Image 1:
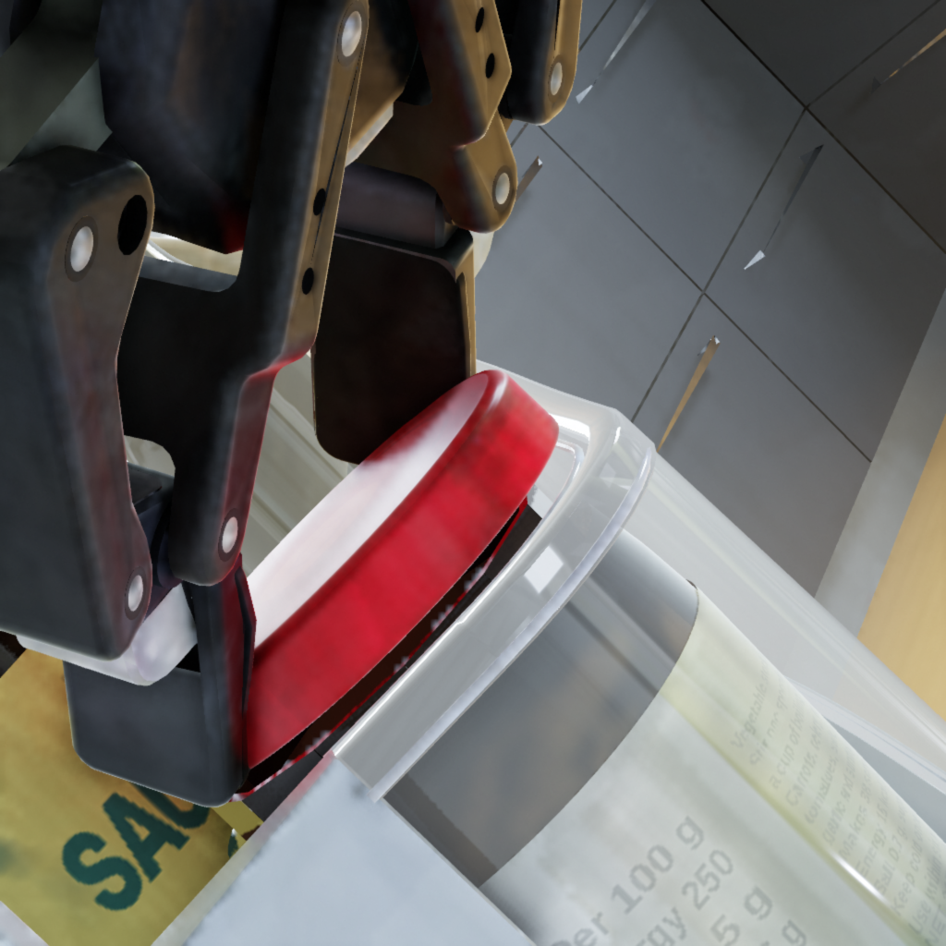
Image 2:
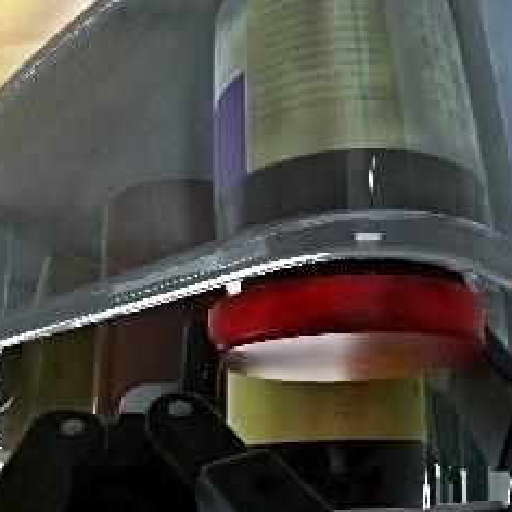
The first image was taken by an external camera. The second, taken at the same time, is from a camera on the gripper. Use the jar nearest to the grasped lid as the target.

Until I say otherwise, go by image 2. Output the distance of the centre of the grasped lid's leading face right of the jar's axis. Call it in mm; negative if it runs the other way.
-3
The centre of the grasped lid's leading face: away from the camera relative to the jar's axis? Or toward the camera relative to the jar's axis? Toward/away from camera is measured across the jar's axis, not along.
toward
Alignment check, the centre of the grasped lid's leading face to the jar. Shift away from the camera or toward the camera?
away
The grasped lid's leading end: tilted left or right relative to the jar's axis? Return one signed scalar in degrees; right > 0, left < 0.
+1
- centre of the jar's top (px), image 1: (366, 637)
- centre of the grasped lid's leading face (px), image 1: (380, 602)
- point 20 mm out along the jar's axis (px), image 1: (252, 528)
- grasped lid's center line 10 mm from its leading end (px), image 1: (324, 547)
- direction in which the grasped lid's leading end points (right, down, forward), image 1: [0.70, 0.70, 0.15]
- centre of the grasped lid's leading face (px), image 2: (345, 315)
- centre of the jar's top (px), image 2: (357, 310)
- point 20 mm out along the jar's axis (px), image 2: (362, 394)
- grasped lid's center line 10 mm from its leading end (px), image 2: (346, 357)
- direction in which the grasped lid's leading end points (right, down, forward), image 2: [0.02, -0.95, 0.30]
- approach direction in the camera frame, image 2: [0.00, -0.95, 0.31]
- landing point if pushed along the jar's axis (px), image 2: (345, 308)
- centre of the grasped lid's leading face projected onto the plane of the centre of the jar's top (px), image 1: (389, 611)
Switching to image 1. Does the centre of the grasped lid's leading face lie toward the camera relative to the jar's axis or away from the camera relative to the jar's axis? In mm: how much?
1 mm away
